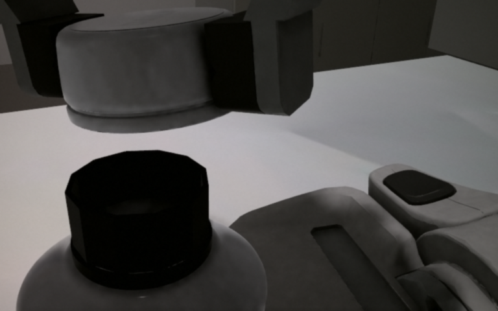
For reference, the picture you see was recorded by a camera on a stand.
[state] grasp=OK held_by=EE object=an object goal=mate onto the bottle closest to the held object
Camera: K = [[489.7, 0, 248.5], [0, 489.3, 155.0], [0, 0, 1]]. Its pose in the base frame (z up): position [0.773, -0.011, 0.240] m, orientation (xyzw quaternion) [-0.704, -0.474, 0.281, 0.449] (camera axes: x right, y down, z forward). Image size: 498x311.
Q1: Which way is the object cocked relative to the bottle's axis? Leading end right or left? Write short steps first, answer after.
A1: Leading end at (161, 103)
10 mm back along its center line: (154, 59)
If it were straight, that would be at (159, 59)
The difference has a component of 4.6 px left
At about 4.65 px/mm, that's 4.6 / 4.65 = 1.0 mm
Its back end leans asin(1.0 / 10) = 6° that way, so its leading end points right
Final answer: right

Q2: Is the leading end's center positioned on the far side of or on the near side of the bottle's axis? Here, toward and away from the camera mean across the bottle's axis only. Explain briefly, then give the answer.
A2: Leading end at (161, 103), bottle at (139, 179)
Gap along the axis ≈ 20.3 mm
Pushed straight on, it lands at (165, 181)
Its miss has a component of 3.6 px to the near side
Scale that way ≈ 1.96 px/mm
Offset = 3.6 / 1.96 = 1.8 mm
Final answer: near side

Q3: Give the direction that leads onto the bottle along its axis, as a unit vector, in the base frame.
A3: [0.00, 0.00, -1.00]

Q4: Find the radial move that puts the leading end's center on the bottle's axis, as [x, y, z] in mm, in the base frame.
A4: [-3.0, -5.8, 0.0]

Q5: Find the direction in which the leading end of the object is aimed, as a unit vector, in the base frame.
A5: [0.10, 0.08, -0.99]

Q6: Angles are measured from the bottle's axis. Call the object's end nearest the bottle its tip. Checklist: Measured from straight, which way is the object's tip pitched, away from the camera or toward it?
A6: The tip is pitched 5° toward the camera.

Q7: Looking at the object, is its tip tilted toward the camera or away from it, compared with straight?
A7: toward

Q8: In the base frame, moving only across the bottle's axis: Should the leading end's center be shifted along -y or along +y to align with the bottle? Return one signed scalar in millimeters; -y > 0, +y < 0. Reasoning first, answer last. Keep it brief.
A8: Move right ≈ -6.3 mm, along [0.20, 0.98, 0.00]
Move to the far side ≈ 1.8 mm, along [-0.98, 0.20, 0.00]
y: -6.3 × 0.98 + 1.8 × 0.2 = -5.8 mm
Final answer: 5.8

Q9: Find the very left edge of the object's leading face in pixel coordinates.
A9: (69, 115)

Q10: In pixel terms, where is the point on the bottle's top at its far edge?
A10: (138, 149)

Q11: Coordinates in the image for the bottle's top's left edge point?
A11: (65, 184)

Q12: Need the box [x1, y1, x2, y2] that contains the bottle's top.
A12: [65, 149, 208, 218]

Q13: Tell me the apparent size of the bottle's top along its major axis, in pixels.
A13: 144

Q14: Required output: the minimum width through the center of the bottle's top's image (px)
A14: 67

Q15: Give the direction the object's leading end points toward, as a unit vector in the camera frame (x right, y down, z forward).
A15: [0.08, 0.92, 0.39]

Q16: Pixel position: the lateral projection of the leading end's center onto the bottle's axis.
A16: (133, 101)
